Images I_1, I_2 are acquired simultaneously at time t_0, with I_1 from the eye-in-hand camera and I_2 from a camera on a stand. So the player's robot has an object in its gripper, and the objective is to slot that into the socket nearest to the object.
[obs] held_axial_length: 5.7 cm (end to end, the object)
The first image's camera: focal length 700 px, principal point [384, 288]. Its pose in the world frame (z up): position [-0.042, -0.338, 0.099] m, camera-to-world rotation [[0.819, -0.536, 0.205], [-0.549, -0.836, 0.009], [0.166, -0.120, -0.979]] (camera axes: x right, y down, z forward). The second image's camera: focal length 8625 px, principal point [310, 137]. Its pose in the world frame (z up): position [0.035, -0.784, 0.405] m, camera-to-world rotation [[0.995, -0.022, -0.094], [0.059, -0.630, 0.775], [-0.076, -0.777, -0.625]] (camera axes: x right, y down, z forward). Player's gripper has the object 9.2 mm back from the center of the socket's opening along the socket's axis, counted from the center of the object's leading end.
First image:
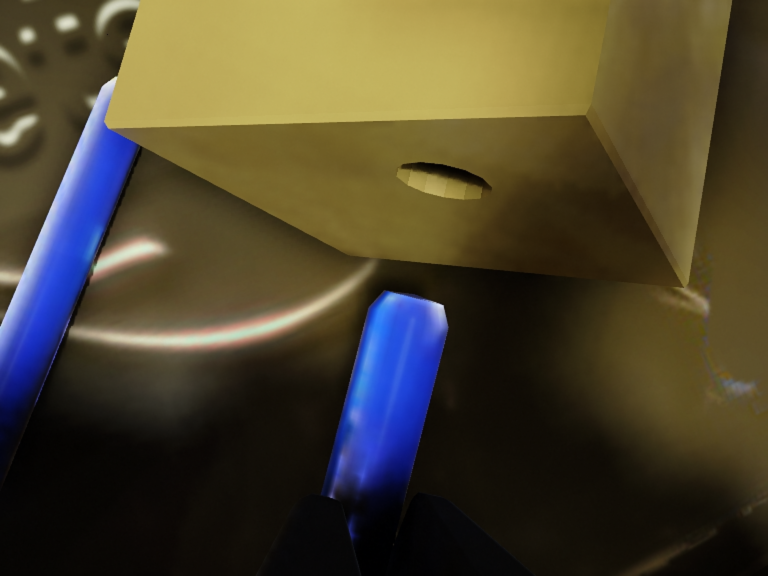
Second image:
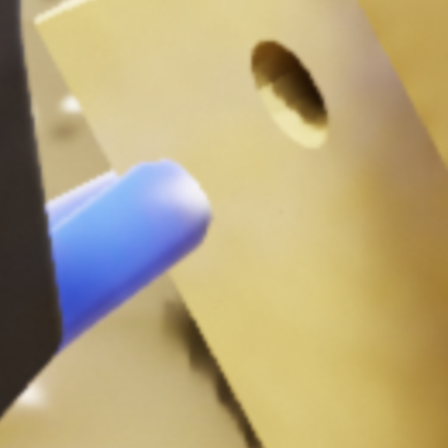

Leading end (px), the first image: [414, 294]
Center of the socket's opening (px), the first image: [443, 181]
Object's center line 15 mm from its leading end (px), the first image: [371, 467]
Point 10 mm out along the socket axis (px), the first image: [417, 299]
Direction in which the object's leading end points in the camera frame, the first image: [0.24, -0.97, 0.00]
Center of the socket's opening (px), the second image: [289, 93]
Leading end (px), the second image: [190, 189]
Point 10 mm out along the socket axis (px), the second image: [175, 160]
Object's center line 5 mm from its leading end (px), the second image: [134, 232]
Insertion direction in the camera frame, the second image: [0.76, -0.45, 0.46]
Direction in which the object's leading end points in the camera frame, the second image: [0.74, -0.57, 0.36]
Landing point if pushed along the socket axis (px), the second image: [294, 128]
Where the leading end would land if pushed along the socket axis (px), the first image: [437, 191]

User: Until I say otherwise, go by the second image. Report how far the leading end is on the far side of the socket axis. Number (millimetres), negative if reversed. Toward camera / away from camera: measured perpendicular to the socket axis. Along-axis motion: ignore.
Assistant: +1.9

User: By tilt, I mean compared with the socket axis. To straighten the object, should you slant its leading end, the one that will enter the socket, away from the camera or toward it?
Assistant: away

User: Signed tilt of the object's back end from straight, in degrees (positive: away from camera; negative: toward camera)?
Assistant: +7°

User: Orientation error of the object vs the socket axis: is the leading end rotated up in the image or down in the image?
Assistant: Up

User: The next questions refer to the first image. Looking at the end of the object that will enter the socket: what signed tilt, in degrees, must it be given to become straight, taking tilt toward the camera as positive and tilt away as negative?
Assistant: -9°

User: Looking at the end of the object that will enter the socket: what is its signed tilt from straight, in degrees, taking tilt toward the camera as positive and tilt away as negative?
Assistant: 9°
